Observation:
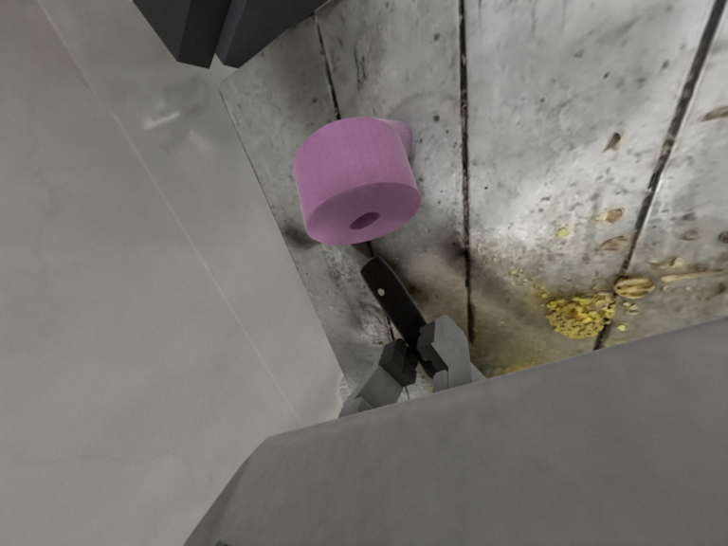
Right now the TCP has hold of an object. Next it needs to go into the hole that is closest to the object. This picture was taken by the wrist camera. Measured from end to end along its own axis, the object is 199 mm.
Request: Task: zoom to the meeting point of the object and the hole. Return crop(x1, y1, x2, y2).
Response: crop(310, 160, 520, 370)
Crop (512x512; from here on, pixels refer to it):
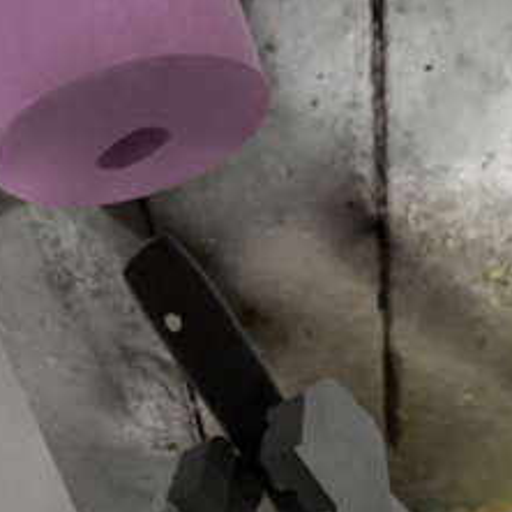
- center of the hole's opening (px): (132, 149)
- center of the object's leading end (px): (142, 247)
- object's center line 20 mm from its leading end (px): (187, 317)
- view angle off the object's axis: 77 degrees
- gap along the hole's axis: 25.1 mm
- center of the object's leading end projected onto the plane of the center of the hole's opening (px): (117, 153)
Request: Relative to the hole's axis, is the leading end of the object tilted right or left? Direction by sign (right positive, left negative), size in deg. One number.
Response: -17
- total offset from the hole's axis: 3.9 mm
